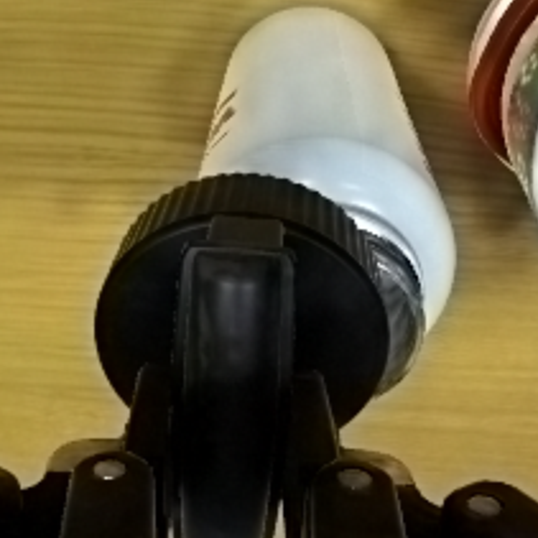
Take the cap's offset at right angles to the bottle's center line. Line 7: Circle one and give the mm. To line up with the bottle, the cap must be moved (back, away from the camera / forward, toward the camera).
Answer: Back, away from the camera, 26.9 mm
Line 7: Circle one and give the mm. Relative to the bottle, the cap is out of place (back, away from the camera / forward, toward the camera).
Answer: Forward, toward the camera, 26.9 mm
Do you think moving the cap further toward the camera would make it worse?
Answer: Yes
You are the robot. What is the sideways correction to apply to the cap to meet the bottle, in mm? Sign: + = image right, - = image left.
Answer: +21.1 mm
